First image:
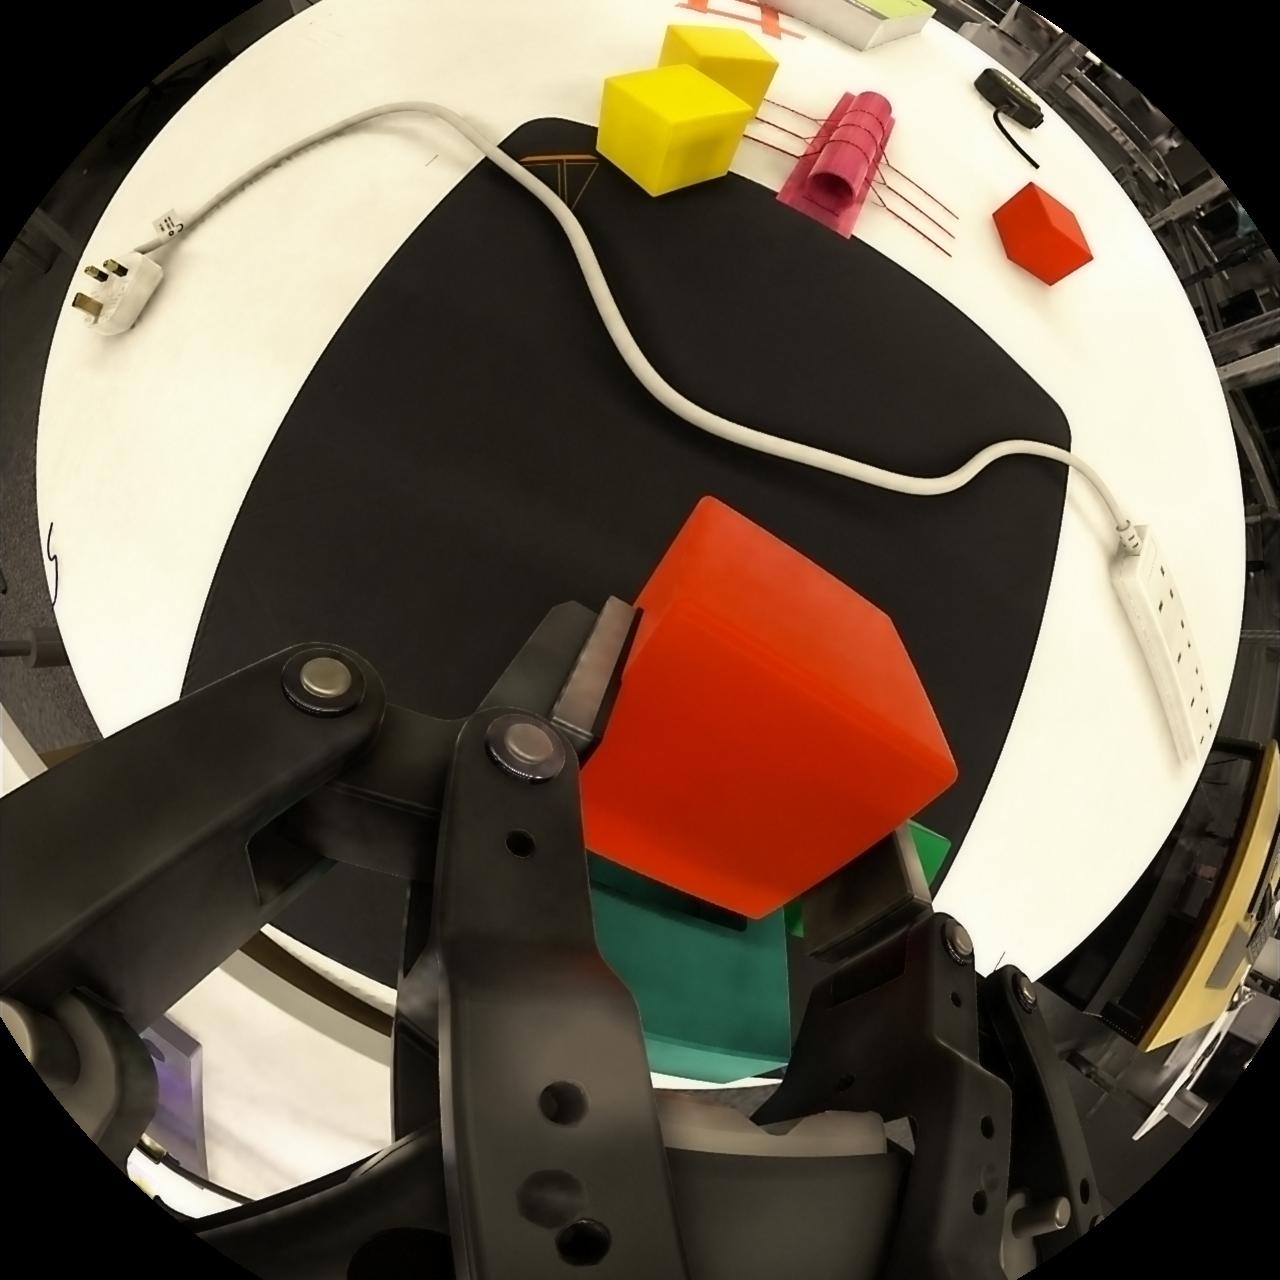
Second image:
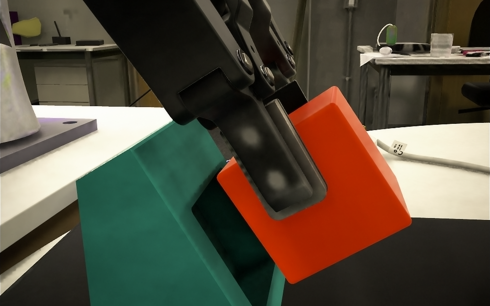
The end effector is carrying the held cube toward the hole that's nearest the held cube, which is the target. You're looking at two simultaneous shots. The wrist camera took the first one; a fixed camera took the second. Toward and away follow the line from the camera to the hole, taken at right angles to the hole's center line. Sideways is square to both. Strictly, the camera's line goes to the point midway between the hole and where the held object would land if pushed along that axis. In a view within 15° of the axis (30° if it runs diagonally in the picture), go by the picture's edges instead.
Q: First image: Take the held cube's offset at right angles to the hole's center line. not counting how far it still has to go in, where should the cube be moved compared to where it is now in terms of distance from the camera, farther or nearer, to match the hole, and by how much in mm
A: farther, 6.3 mm
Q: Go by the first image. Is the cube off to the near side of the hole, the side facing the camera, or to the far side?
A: near
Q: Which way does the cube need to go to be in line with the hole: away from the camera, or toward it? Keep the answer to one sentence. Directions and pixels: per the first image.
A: It needs to go away from the camera.
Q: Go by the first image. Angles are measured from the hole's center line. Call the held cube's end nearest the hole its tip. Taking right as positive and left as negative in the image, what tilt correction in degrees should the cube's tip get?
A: 3°
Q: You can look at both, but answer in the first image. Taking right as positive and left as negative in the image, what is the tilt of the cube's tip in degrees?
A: -3°
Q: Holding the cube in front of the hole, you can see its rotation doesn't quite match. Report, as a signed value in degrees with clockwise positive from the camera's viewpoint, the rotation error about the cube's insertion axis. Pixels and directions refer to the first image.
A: +2 degrees
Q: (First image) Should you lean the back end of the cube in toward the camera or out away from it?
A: away
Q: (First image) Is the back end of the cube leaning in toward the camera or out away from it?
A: toward
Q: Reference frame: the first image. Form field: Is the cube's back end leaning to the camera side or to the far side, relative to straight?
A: The back end leans 3° to the camera side.
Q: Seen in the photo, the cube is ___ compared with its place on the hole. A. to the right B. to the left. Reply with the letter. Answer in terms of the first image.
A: B
